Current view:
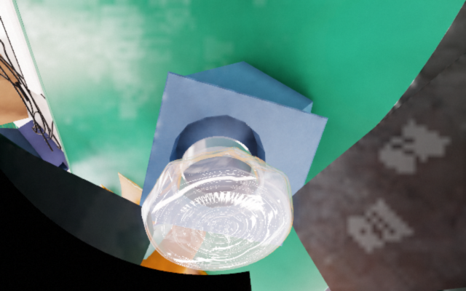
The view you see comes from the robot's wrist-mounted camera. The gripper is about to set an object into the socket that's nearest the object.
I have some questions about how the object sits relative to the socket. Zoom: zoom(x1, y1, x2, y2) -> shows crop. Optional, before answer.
zoom(110, 100, 290, 280)
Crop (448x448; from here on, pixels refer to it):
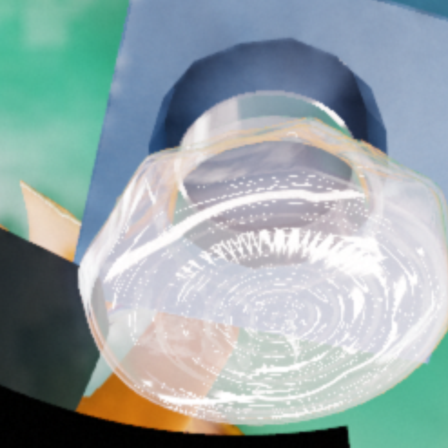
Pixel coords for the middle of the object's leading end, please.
(268, 170)
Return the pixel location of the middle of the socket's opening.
(270, 159)
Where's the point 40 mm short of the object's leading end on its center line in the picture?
(278, 312)
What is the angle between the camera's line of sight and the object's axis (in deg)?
36.7 degrees
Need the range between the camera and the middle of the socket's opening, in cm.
13.8 cm
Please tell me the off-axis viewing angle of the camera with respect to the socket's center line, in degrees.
17.6 degrees
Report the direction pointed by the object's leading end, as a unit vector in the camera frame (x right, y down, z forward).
[-0.10, -0.51, 0.85]
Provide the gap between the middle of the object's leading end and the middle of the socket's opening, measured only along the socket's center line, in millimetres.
8.2 mm
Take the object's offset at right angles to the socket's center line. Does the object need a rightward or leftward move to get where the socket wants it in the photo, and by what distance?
Rightward, 0.9 mm
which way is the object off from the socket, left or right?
left
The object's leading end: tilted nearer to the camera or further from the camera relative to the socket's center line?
nearer
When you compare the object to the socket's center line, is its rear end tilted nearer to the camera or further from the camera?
further
